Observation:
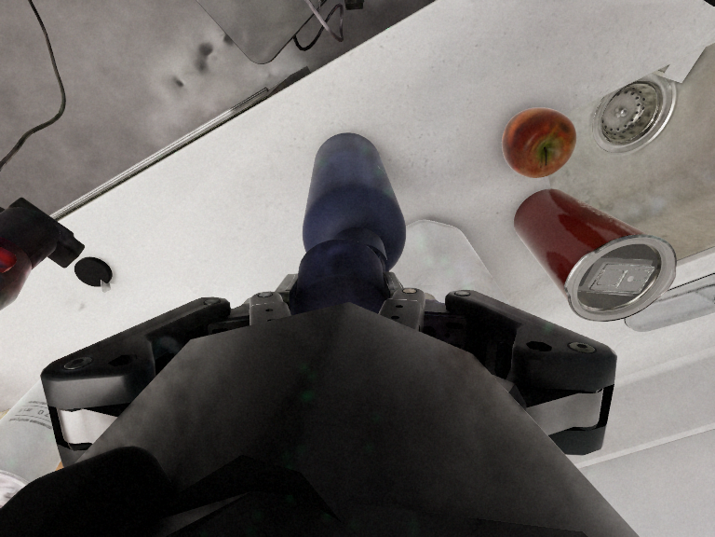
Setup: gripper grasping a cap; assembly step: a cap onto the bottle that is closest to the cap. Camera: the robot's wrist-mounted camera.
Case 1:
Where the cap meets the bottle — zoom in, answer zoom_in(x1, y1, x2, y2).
zoom_in(250, 160, 440, 350)
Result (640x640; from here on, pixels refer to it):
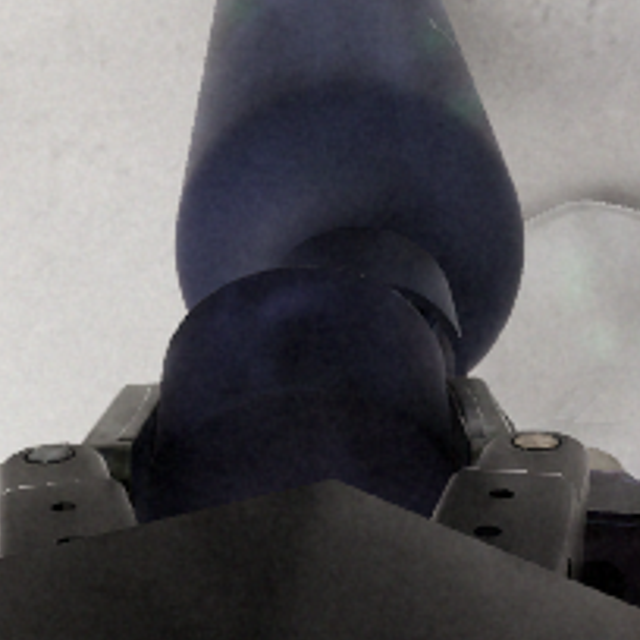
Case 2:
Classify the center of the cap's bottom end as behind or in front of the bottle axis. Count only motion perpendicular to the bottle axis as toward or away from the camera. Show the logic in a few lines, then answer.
Leading end at [304, 378], bottle at [362, 374]
Gap along the axis ≈ 24.7 mm
Pushed straight on, it lands at [302, 300]
Its miss has a component of 77.5 px toward the viewer
Scale that way ≈ 5.07 px/mm
Offset = 77.5 / 5.07 = 15.3 mm
=> in front
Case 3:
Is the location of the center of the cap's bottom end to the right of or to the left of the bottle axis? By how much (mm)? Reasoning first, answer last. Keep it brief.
Leading end at [304, 378], bottle at [362, 374]
Gap along the axis ≈ 24.7 mm
Pushed straight on, it lands at [302, 300]
Its miss has a component of 54.6 px to the left
Scale that way ≈ 5.84 px/mm
Offset = 54.6 / 5.84 = 9.3 mm
=> 9.3 mm left
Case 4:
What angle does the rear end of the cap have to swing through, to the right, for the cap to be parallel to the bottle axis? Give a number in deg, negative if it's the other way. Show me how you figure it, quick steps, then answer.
Leading end at [304, 378]
20 mm back along its center line: [304, 472]
If it were straight, that would be at [306, 456]
The difference has a component of 3.3 px to the left
At about 7.27 px/mm, that's 3.3 / 7.27 = 0.5 mm
Its rear end leans asin(0.5 / 20) = 1° that way, so its leading end points to the right
=> 1
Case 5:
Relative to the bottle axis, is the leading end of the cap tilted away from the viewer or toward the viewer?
toward
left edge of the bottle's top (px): [256, 380]
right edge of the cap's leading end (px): [445, 371]
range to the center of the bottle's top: 21.5 cm
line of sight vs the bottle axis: 32 degrees
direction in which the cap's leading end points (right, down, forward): [-0.03, -0.64, 0.77]
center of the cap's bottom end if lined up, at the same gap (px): [370, 457]
